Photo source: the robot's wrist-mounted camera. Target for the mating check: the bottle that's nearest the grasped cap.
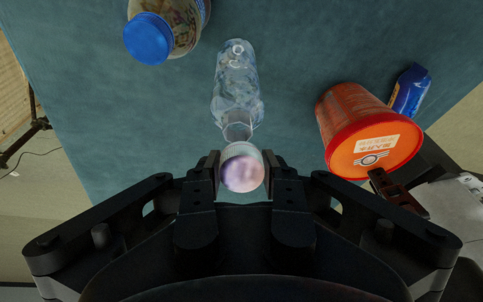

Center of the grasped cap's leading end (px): (241, 160)
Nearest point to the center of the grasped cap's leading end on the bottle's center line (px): (238, 160)
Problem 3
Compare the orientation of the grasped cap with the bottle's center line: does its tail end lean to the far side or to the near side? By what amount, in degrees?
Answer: Near side, 18 degrees
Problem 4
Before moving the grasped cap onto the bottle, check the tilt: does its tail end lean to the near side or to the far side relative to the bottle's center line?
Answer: Near side
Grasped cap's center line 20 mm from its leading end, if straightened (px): (242, 181)
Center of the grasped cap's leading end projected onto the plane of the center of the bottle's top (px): (240, 133)
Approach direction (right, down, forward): [-0.02, -0.71, 0.70]
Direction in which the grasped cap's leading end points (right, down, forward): [-0.01, -0.46, 0.89]
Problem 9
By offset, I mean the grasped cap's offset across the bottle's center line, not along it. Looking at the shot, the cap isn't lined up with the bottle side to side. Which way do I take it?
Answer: Left
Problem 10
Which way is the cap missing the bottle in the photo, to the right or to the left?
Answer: It's missing it to the right.
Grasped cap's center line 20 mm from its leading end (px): (241, 175)
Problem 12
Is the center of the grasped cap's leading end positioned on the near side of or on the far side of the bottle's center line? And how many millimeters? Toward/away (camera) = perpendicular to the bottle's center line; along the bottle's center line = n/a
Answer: Far side, 0.1 mm
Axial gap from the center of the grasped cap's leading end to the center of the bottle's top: 30.8 mm
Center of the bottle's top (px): (237, 133)
